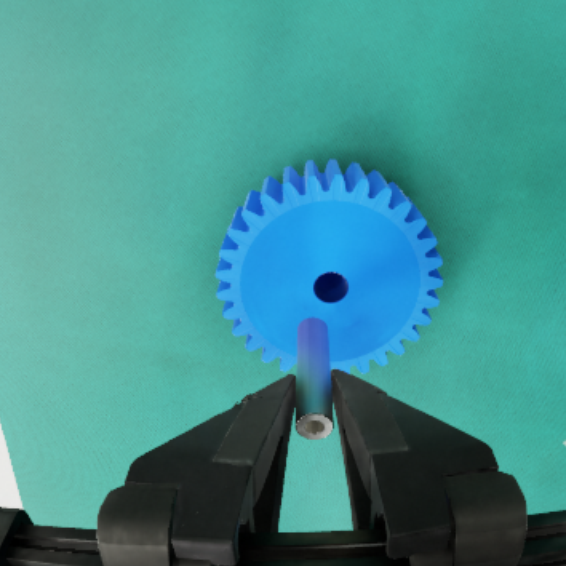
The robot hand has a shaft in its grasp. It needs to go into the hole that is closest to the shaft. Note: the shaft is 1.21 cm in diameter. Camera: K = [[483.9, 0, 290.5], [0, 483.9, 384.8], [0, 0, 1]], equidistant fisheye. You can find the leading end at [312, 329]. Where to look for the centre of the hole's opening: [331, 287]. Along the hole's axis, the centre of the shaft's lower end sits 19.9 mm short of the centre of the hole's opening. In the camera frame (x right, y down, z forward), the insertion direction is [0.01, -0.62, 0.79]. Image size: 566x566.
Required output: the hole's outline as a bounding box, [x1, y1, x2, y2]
[314, 273, 347, 302]

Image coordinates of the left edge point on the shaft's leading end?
[297, 330]

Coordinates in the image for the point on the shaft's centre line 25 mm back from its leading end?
[313, 369]

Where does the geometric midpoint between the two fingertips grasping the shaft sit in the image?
[313, 386]

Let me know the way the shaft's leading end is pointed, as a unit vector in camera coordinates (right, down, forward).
[0.02, -0.66, 0.75]

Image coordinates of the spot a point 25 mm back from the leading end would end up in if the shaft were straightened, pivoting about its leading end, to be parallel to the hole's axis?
[314, 366]

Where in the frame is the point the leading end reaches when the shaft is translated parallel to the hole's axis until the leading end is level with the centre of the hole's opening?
[311, 305]

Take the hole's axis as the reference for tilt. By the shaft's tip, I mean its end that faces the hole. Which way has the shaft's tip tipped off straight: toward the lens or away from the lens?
Toward the lens, by 3°.

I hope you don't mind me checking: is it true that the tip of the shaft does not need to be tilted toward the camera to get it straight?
Yes

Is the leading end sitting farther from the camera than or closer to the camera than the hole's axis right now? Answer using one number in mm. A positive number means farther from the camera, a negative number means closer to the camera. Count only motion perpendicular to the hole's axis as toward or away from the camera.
8

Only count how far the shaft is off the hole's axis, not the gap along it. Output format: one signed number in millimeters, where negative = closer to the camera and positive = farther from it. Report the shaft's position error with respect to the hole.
8

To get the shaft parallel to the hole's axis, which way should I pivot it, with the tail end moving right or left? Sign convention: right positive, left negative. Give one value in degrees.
1
